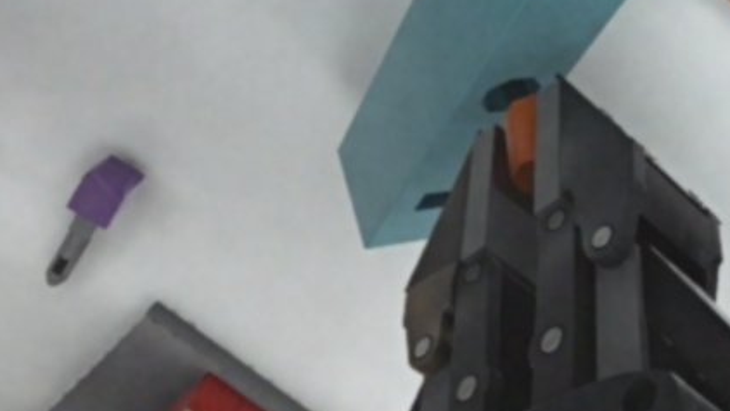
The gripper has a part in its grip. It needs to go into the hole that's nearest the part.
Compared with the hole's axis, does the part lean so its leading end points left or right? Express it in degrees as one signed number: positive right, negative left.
9
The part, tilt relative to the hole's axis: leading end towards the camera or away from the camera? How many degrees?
19° away
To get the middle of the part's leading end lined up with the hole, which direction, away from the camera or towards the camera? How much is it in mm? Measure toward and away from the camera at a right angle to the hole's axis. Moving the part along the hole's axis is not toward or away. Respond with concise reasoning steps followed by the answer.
Leading end at (533, 114), hole at (510, 95)
Gap along the axis ≈ 11.1 mm
Pushed straight in, it lands at (517, 72)
Its miss has a component of 19.2 px towards the camera
Scale that way ≈ 2.02 px/mm
Offset = 19.2 / 2.02 = 9.5 mm
So: 9.5 mm away
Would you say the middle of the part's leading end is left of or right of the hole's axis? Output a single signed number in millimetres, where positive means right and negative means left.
3.2
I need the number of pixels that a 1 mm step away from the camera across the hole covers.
1.9
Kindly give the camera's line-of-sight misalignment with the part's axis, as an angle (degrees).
46
